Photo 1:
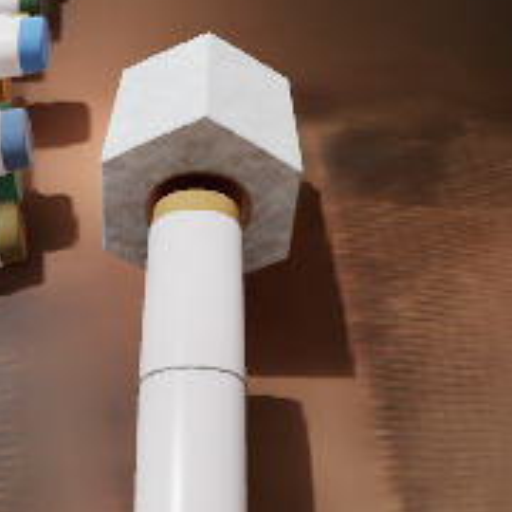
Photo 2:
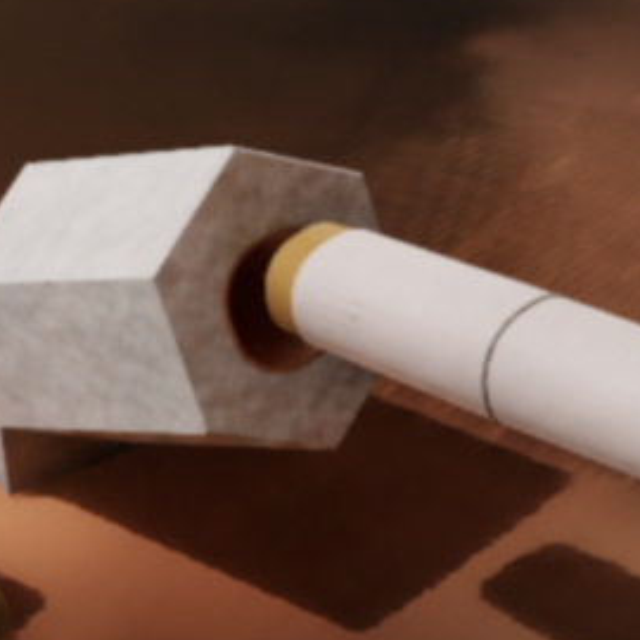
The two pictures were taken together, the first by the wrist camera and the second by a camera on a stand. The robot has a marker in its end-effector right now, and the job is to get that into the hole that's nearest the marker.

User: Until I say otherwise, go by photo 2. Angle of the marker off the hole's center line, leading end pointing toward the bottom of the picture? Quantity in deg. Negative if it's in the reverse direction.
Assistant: -17
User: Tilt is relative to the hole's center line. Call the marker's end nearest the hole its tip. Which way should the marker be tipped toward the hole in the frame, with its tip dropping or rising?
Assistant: dropping
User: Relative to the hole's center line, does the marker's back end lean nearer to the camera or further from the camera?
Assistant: further
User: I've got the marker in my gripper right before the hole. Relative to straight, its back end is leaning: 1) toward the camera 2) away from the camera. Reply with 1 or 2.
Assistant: 2
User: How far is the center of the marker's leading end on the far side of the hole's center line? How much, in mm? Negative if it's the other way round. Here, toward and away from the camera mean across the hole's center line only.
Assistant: -2
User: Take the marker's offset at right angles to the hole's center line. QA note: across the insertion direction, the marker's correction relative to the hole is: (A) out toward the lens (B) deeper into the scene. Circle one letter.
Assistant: B
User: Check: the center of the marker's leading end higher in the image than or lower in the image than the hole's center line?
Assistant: higher
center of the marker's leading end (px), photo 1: [196, 210]
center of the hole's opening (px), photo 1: [198, 210]
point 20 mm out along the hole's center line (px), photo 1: [196, 271]
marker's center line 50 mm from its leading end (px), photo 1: [191, 471]
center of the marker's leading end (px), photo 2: [305, 274]
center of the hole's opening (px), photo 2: [286, 300]
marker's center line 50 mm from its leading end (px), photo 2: [628, 396]
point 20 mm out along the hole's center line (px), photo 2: [393, 298]
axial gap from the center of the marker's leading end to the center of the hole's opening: 6 mm
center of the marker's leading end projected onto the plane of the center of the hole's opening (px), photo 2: [274, 275]
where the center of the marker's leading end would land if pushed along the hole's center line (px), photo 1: [196, 194]
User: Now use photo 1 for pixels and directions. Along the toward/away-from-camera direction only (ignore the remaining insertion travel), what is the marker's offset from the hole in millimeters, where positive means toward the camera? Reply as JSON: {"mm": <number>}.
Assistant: {"mm": 4}
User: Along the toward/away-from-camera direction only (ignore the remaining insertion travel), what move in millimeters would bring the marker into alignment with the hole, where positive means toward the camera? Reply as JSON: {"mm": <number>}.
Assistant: {"mm": -4}
